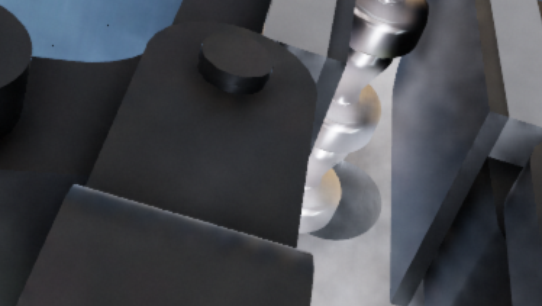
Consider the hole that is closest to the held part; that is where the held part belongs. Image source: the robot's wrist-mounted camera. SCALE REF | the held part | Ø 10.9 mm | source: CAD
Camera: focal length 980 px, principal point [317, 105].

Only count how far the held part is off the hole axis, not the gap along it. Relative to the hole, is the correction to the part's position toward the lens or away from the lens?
Away from the lens
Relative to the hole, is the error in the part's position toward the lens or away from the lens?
Toward the lens
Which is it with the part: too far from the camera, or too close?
Too close to the camera, 4.3 mm.
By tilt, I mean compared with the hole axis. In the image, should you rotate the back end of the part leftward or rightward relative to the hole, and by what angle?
Leftward, 8°
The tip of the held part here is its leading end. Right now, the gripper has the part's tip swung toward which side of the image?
Left
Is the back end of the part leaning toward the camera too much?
No
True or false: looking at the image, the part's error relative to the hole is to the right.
False
